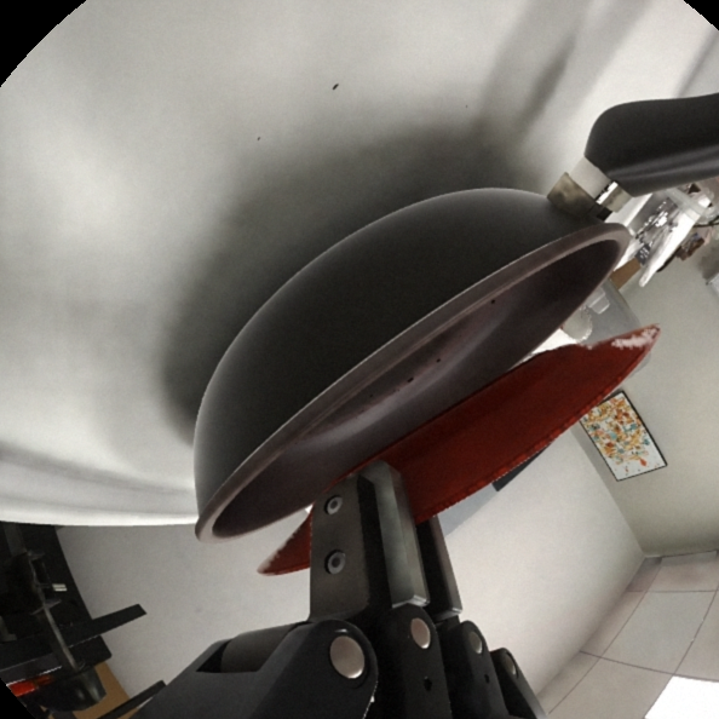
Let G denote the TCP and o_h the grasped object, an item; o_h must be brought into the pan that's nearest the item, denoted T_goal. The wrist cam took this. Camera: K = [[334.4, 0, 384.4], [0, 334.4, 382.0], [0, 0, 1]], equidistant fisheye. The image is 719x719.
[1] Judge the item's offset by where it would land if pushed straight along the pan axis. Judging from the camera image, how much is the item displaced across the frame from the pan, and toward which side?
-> 2 mm toward the right
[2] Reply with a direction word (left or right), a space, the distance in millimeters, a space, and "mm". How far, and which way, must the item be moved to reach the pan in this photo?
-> left 2 mm
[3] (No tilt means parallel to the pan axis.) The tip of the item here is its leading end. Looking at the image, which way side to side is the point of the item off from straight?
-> Right
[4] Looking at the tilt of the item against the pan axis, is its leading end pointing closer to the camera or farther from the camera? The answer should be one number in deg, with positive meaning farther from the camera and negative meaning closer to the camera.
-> 0
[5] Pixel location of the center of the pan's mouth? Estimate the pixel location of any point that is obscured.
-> (434, 414)
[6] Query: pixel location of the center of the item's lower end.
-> (442, 421)
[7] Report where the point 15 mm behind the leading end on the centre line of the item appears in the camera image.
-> (455, 443)
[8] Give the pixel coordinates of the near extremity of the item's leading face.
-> (437, 413)
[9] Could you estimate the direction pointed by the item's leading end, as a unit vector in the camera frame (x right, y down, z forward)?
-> [-0.50, -0.84, 0.23]
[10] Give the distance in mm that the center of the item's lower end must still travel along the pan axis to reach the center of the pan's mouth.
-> 8 mm
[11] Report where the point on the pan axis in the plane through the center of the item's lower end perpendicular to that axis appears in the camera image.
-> (441, 424)
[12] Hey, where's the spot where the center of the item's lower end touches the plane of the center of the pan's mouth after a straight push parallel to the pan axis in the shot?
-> (435, 411)
